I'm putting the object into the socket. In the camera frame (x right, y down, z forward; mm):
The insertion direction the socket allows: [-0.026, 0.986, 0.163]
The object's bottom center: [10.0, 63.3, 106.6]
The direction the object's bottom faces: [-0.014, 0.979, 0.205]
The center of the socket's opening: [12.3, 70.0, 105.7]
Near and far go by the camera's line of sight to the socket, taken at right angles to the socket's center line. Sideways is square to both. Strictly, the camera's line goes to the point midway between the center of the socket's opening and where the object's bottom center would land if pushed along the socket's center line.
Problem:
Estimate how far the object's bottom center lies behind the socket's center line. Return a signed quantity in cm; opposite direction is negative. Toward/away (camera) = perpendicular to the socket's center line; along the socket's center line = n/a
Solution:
0.16
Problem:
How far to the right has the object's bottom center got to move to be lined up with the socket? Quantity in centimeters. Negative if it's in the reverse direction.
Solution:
0.28
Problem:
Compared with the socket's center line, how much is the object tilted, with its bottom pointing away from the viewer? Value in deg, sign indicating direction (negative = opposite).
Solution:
2
